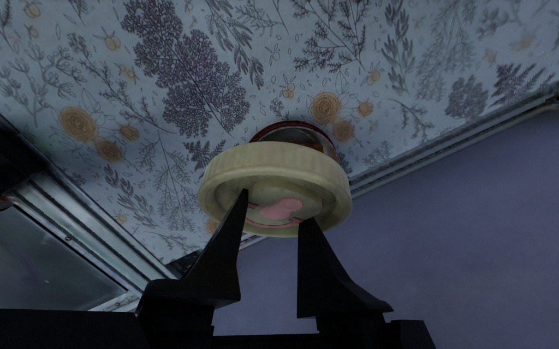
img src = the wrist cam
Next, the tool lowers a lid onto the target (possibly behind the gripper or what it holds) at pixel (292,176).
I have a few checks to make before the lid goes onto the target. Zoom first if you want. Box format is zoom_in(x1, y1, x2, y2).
zoom_in(100, 80, 350, 330)
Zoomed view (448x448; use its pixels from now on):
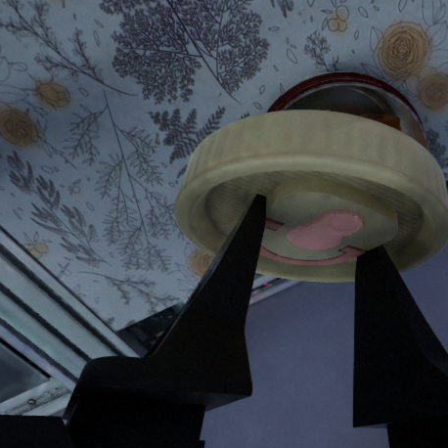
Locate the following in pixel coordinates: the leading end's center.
[315, 202]
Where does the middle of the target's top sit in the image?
[344, 173]
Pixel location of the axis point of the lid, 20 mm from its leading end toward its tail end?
[312, 241]
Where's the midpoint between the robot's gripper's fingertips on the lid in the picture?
[312, 220]
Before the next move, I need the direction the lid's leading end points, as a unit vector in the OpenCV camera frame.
[0.05, -0.80, 0.60]
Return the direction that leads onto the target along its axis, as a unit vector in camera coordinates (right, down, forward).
[-0.08, -0.36, 0.93]
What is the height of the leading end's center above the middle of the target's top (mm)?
43 mm
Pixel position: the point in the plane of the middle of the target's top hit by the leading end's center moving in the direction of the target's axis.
[311, 169]
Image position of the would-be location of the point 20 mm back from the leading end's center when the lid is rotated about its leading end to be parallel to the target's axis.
[318, 224]
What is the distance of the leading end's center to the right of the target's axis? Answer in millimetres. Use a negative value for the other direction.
-19
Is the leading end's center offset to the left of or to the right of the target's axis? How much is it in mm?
left, 19 mm
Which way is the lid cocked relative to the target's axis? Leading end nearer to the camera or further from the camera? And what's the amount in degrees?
nearer, 29°
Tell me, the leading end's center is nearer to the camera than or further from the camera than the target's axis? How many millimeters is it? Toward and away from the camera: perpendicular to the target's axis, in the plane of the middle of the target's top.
nearer, 8 mm
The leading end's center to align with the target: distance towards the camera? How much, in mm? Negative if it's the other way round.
-8
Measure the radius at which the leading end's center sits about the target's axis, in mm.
21 mm
